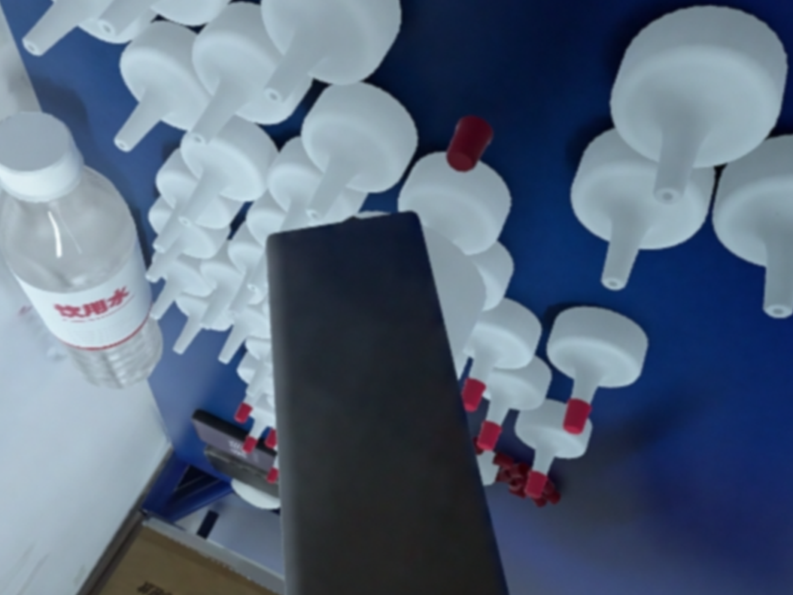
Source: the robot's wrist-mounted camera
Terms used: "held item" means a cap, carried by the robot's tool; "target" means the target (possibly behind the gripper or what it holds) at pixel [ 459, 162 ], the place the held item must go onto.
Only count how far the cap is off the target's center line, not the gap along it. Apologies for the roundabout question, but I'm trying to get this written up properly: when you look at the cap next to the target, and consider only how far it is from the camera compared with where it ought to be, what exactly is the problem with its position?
It's too far from the camera
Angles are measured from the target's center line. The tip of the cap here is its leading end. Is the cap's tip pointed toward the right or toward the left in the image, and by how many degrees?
Toward the right, 3°
